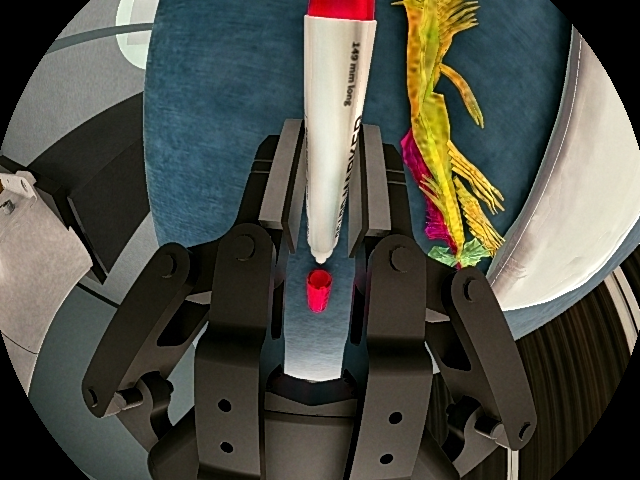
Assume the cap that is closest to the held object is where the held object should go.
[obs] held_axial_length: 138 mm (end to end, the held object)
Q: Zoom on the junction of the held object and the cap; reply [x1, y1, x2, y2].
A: [270, 220, 370, 320]
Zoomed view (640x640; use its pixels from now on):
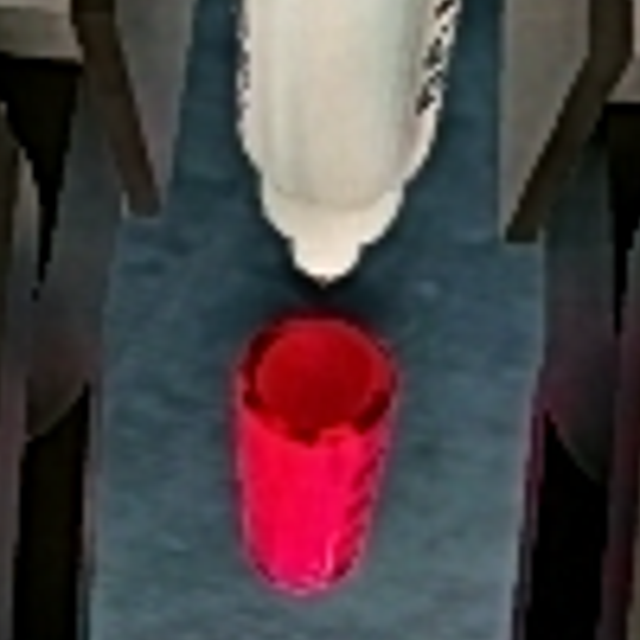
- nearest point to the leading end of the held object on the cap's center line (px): (322, 299)
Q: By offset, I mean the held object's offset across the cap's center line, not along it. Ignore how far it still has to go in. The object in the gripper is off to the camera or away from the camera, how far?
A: Away from the camera, 2.8 mm.
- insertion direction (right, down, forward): [-0.04, 0.68, 0.73]
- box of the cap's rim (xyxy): [255, 329, 375, 430]
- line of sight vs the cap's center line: 33.4°
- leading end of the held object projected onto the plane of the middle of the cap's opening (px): (317, 357)
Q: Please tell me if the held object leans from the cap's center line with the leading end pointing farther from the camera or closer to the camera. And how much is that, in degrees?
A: farther, 14.2°
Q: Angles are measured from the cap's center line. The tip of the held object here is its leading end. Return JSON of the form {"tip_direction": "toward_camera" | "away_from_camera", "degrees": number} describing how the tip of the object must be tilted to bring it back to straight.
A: {"tip_direction": "toward_camera", "degrees": 14.2}
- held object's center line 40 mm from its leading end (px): (340, 68)
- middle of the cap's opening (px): (316, 378)
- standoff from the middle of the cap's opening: 14.3 mm
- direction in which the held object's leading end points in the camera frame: [-0.03, 0.48, 0.87]
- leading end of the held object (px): (323, 276)
